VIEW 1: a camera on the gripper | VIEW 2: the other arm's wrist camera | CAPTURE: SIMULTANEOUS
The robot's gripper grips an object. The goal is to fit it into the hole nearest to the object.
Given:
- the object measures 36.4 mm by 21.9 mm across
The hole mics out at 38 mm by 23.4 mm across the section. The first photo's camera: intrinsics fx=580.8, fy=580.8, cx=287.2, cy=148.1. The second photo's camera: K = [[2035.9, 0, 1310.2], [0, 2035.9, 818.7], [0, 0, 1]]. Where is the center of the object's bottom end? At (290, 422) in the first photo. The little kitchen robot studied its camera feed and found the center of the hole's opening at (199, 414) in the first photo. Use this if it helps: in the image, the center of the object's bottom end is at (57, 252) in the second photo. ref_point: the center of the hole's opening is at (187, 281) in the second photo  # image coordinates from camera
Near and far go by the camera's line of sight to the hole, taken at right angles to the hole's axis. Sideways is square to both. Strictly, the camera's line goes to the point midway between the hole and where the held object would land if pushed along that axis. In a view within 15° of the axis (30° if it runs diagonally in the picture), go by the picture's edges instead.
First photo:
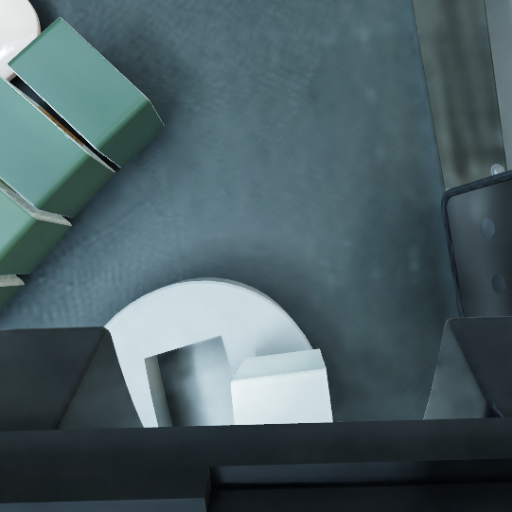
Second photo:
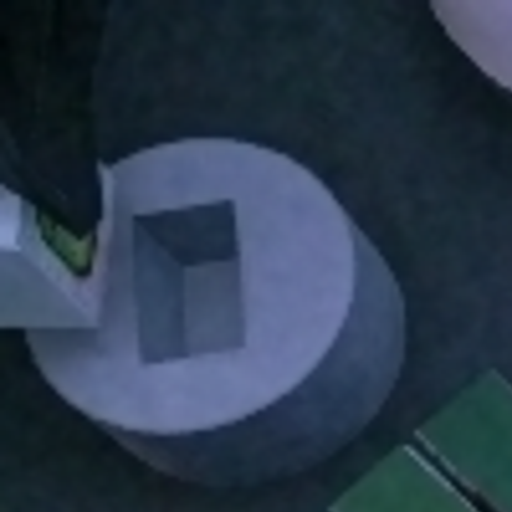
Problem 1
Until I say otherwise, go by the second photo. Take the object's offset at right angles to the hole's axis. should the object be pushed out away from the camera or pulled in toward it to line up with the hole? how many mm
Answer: pulled in toward the camera, 20.2 mm
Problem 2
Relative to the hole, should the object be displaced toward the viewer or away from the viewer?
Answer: Toward the viewer
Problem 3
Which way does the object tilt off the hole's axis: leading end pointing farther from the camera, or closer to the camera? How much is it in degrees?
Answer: Farther, 5.3°
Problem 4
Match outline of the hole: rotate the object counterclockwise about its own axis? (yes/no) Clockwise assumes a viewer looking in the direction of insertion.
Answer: Yes
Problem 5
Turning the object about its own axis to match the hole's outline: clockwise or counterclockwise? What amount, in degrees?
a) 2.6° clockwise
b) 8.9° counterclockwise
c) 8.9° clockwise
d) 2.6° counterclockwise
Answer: b
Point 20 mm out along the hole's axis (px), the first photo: (193, 435)
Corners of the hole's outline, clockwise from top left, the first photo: (142, 358), (222, 334), (257, 470), (174, 497)
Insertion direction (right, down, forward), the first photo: [-0.08, 0.18, 0.98]
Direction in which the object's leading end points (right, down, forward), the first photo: [0.01, 0.21, 0.98]
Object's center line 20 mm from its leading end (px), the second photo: (11, 206)
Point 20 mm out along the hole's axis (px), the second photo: (139, 233)
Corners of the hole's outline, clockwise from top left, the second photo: (129, 216), (234, 199), (246, 347), (139, 366)
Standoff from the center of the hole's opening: 7.3 mm
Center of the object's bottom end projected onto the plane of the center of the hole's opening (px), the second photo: (76, 270)
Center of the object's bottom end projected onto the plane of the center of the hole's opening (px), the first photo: (287, 415)
